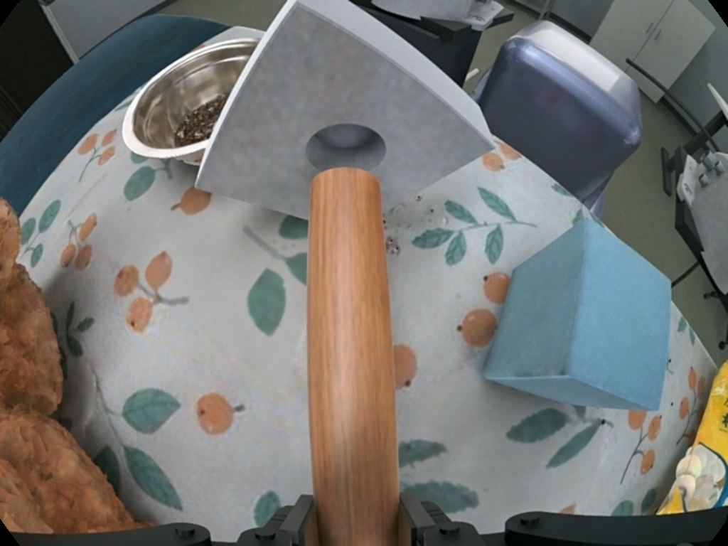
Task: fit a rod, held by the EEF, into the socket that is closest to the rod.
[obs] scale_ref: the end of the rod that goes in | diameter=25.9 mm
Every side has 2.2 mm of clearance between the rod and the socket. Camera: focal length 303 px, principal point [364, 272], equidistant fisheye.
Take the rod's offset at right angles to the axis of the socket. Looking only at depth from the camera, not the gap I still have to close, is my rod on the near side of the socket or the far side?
It's on the far side.

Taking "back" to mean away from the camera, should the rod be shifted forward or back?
forward

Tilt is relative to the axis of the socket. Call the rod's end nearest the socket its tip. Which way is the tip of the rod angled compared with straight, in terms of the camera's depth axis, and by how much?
Toward the camera, 4°

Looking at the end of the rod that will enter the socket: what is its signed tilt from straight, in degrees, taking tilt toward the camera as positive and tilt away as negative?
4°

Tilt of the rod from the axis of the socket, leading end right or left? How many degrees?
Right, 1°

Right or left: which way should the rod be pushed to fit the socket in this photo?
It should be pushed to the right.

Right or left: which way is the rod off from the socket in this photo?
It's off to the left.

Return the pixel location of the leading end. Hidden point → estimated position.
[345, 186]

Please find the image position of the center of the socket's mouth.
[346, 152]

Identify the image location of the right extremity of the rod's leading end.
[380, 185]

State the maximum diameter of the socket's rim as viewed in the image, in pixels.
80 px

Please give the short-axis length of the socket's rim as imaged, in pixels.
52 px

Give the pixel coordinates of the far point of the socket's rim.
[346, 176]

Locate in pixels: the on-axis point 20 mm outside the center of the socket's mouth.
[347, 195]

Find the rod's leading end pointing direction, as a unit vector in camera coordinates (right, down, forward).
[-0.04, -0.97, 0.26]

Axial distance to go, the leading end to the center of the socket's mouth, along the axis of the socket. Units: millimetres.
13.1 mm

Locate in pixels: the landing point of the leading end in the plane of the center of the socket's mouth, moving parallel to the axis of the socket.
[344, 159]

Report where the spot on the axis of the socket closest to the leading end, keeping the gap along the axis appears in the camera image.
[346, 178]

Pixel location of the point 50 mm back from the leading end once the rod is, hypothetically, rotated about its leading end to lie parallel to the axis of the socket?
[349, 323]
